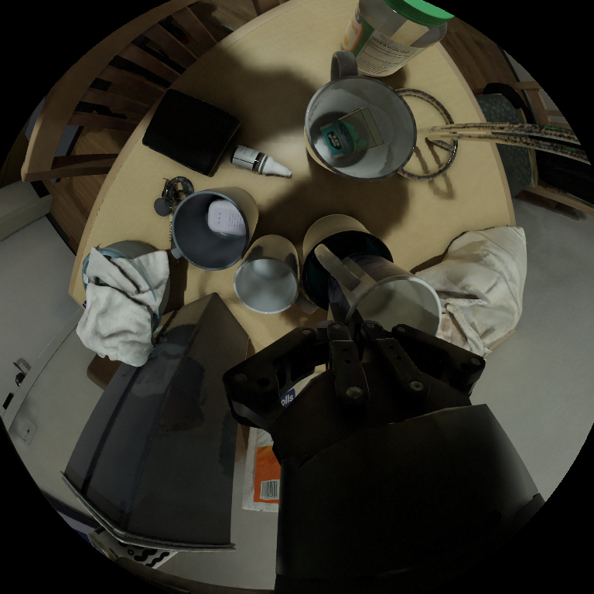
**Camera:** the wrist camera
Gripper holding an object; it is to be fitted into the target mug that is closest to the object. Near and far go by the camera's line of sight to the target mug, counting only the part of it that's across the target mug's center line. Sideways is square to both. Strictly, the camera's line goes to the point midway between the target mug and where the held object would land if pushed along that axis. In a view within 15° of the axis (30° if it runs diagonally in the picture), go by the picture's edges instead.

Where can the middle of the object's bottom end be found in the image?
[362, 286]
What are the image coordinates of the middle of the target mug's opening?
[349, 277]
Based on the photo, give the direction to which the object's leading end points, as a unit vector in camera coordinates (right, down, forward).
[0.00, -0.36, 0.93]
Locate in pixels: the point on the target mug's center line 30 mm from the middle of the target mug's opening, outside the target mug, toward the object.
[356, 292]
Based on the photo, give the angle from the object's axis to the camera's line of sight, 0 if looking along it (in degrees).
24
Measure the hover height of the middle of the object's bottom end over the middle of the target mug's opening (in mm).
11
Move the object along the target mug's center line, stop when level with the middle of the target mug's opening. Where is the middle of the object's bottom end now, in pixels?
[359, 281]
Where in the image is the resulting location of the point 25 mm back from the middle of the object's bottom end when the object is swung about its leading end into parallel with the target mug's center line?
[368, 300]
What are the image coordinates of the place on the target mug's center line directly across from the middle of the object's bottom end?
[351, 282]
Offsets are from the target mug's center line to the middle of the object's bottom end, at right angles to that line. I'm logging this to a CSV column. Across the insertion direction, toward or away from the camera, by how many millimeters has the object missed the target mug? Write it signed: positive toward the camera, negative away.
-11
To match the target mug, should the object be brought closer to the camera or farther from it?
Closer
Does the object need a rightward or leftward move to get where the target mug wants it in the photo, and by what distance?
Leftward, 8 mm
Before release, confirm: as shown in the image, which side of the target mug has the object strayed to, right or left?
Right
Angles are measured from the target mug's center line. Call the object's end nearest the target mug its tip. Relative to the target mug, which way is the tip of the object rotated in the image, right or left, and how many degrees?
Left, 6 degrees
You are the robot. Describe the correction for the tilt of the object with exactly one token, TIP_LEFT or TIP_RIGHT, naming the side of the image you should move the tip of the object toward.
TIP_RIGHT
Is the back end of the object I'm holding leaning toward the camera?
Yes.
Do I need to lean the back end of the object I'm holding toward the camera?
No.
